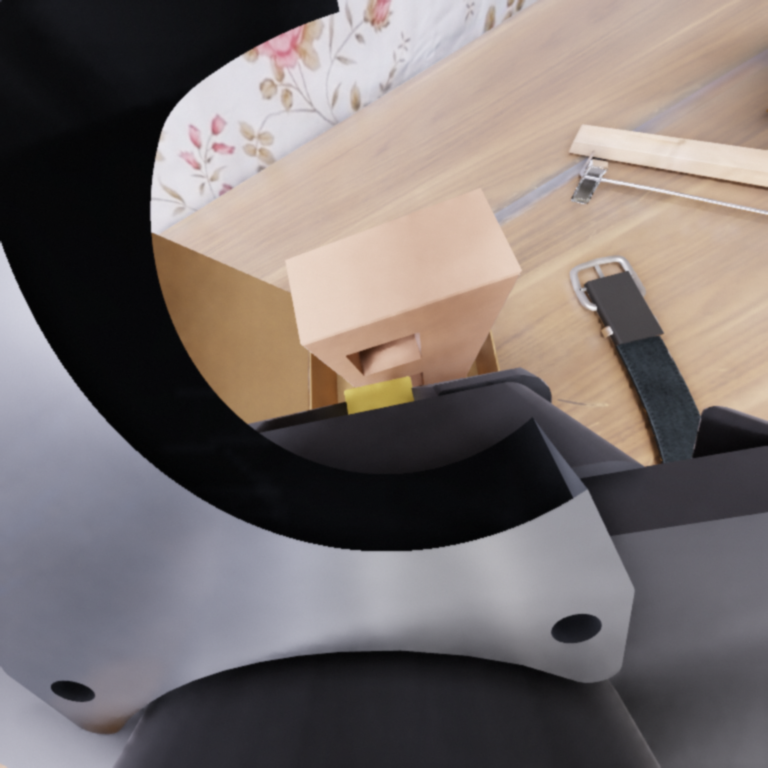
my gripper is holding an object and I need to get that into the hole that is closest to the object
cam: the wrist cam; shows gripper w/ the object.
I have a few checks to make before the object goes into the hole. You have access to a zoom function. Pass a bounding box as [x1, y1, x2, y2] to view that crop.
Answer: [270, 250, 450, 430]
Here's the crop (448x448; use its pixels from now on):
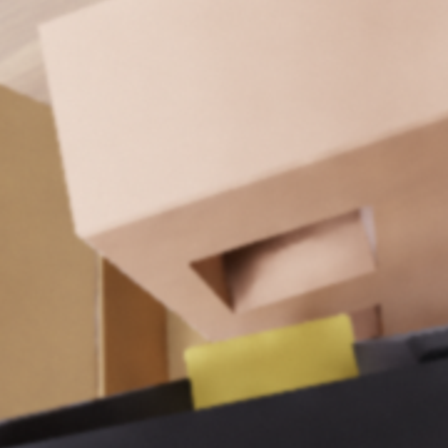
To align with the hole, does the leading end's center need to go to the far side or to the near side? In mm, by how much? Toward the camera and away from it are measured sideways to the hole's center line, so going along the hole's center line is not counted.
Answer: near side, 4.4 mm
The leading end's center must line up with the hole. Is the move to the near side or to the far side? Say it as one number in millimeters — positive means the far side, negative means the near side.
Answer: -4.4
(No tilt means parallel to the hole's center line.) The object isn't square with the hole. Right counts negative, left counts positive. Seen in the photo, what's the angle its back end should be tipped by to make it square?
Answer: -4°
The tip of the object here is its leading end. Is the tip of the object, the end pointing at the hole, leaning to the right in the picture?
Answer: Yes
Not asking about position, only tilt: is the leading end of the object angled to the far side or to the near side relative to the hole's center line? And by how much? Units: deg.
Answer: near side, 4°
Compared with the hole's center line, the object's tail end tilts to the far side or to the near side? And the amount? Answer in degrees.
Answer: far side, 4°
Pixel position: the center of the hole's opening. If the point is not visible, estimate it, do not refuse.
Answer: x=293, y=267
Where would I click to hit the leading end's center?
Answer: x=275, y=344
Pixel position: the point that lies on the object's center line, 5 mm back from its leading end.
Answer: x=280, y=369
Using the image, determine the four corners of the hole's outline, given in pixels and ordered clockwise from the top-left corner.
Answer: x=187, y=263, x=372, y=204, x=377, y=270, x=234, y=314
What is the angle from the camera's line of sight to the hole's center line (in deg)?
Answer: 68°
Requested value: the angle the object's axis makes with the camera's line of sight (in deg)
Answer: 79°
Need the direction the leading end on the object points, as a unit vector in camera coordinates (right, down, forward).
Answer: [-0.19, -0.96, 0.21]
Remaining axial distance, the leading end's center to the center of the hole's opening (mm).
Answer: 12.9 mm
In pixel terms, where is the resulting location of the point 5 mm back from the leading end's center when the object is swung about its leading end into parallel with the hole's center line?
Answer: x=282, y=369
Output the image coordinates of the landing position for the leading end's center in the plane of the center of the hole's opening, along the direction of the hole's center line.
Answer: x=259, y=284
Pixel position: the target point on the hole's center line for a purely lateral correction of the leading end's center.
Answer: x=311, y=328
